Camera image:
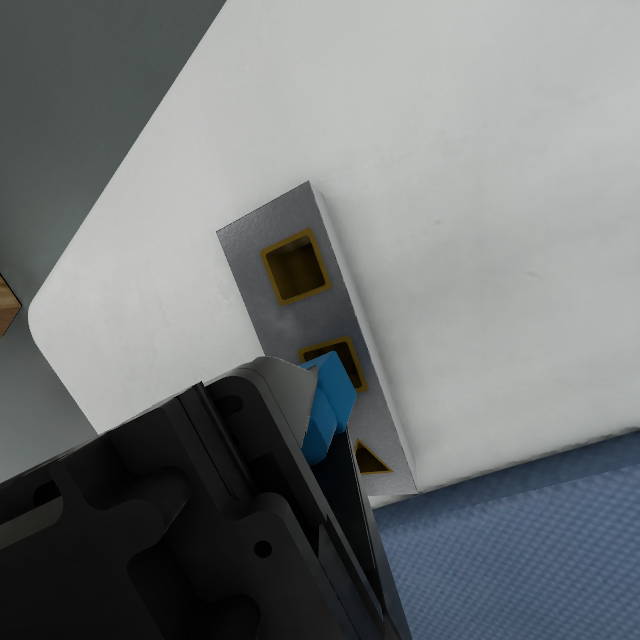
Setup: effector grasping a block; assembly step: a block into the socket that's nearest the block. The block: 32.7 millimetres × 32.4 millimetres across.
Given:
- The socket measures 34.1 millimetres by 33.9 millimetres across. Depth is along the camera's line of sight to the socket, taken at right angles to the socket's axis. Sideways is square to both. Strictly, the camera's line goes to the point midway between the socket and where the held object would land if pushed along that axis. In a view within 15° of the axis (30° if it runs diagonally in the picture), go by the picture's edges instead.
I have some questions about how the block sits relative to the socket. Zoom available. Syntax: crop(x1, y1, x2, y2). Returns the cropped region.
crop(280, 290, 390, 400)
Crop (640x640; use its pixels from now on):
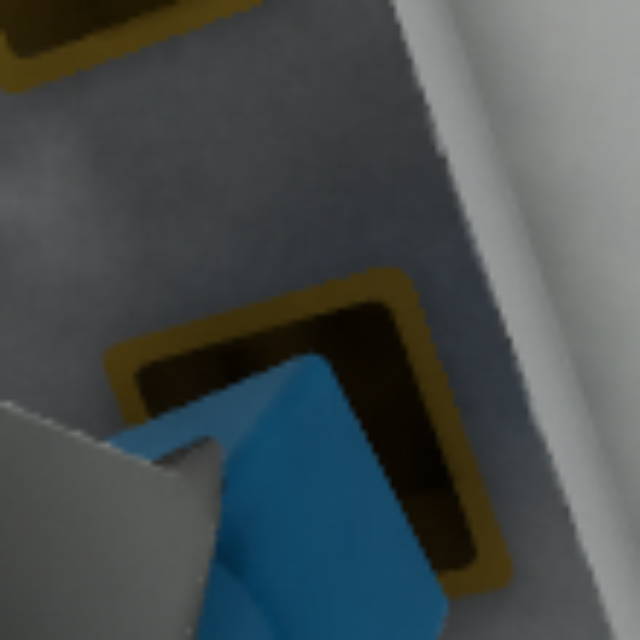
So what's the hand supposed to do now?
Turn the block 7 degrees clockwise, as seen from its tail end. Move the block 2.5 mm towards the camera. Then slide it straight in.
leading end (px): (261, 529)
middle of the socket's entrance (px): (302, 463)
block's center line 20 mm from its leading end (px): (206, 615)
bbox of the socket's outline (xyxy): [130, 295, 482, 617]
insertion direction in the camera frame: [0.29, -0.21, 0.93]
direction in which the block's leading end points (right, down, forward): [0.29, -0.19, 0.94]
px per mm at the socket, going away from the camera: 7.4
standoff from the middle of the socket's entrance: 14.0 mm
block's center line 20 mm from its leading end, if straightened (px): (206, 619)
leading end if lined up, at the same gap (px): (271, 513)
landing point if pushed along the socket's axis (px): (292, 479)
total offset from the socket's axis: 2.5 mm
